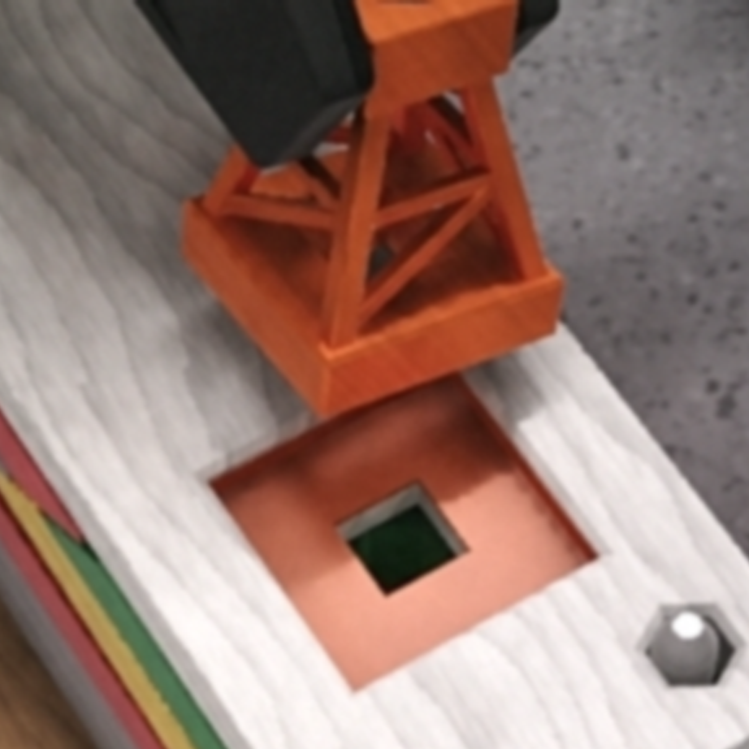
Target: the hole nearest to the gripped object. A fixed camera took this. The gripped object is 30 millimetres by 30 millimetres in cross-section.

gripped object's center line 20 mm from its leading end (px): [383, 147]
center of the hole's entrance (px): [401, 513]
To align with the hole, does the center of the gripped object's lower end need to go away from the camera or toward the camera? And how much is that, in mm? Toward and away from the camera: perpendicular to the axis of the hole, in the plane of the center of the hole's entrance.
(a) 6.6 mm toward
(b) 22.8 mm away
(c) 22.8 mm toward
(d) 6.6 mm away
c
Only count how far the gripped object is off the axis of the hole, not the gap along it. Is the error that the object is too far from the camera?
Yes
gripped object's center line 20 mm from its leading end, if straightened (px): [364, 183]
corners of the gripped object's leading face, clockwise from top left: [178, 257], [410, 180], [559, 338], [320, 424]
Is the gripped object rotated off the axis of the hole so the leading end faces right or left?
left
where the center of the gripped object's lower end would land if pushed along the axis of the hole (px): [368, 337]
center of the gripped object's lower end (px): [367, 297]
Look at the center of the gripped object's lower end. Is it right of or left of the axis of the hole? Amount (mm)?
3.1 mm left
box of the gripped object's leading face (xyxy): [178, 180, 559, 424]
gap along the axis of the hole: 7.4 mm
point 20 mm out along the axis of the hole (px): [399, 410]
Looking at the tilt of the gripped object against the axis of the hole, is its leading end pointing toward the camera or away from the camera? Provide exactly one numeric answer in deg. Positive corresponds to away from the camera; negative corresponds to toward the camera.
-15
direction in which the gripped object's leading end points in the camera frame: [-0.06, 0.64, 0.76]
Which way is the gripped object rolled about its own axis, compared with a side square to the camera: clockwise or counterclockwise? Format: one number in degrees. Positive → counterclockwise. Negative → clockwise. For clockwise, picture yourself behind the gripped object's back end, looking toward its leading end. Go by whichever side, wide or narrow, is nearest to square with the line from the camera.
36
